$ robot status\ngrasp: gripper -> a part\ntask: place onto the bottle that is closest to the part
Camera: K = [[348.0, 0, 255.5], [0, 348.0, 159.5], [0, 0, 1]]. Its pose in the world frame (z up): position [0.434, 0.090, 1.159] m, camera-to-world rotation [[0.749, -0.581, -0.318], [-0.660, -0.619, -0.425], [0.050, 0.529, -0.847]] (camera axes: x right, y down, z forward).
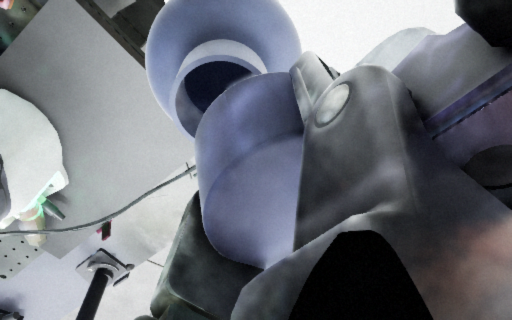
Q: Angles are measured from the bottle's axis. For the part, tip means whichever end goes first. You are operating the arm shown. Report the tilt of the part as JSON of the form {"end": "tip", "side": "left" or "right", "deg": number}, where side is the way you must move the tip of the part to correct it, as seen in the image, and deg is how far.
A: {"end": "tip", "side": "right", "deg": 9}
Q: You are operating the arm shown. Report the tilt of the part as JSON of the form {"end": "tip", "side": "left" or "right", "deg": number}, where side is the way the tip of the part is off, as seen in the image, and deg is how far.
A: {"end": "tip", "side": "left", "deg": 9}
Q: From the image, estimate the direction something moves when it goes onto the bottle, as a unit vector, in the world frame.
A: [0.00, 0.00, -1.00]
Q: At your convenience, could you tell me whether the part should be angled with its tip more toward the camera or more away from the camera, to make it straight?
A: Away
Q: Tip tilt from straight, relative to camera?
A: 6° toward the camera.
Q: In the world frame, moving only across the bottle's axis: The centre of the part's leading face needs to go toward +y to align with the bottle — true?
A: Yes
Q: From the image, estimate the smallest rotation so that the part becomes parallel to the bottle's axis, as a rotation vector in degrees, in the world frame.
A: [-10, -3, 0]
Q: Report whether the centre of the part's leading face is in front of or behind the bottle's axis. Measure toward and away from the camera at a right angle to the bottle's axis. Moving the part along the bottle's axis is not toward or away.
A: In front
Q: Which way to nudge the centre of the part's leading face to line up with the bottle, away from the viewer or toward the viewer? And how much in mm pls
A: Away, 1.3 mm
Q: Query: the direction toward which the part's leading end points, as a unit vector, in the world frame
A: [-0.05, 0.18, -0.98]
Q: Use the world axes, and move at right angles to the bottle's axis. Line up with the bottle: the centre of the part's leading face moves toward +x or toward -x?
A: -x
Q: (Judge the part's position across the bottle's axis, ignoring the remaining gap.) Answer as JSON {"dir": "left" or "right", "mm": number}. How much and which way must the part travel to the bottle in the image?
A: {"dir": "left", "mm": 14.6}
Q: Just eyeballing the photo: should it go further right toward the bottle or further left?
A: It should go further left.
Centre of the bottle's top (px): (222,107)
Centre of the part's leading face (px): (270,142)
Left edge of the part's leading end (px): (194,152)
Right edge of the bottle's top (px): (274,104)
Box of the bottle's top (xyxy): [169, 54, 274, 151]
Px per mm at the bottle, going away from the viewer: 2.7
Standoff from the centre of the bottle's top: 29.2 mm
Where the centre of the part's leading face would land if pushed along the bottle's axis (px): (263,101)
